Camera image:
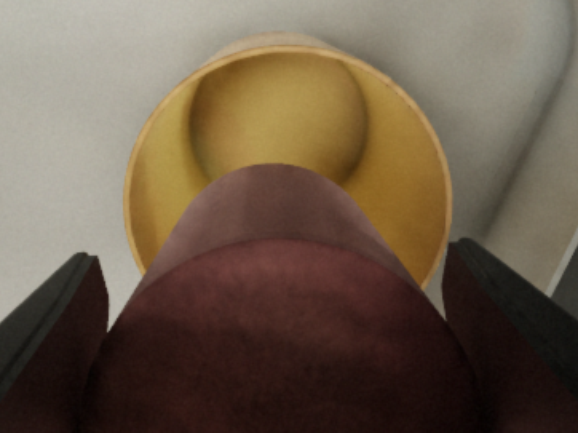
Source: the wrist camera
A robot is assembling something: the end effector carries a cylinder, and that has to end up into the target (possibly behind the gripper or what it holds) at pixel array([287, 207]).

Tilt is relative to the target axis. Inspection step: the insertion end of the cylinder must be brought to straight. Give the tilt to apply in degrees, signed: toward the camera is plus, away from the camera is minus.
13°
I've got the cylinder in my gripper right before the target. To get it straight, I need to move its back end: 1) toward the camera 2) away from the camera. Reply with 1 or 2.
2
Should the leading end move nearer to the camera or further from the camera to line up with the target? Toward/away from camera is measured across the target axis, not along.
Nearer
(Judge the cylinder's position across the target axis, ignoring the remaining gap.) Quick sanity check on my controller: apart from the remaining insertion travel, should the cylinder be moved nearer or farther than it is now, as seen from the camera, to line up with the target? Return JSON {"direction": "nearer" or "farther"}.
{"direction": "nearer"}
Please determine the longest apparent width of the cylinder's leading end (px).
215
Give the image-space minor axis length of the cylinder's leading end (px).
211
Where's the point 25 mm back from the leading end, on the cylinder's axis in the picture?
(274, 294)
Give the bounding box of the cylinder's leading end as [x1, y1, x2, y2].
[167, 162, 380, 377]
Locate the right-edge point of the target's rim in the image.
(446, 195)
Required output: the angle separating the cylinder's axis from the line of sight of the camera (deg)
10
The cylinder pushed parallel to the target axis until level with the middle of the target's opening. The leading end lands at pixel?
(270, 223)
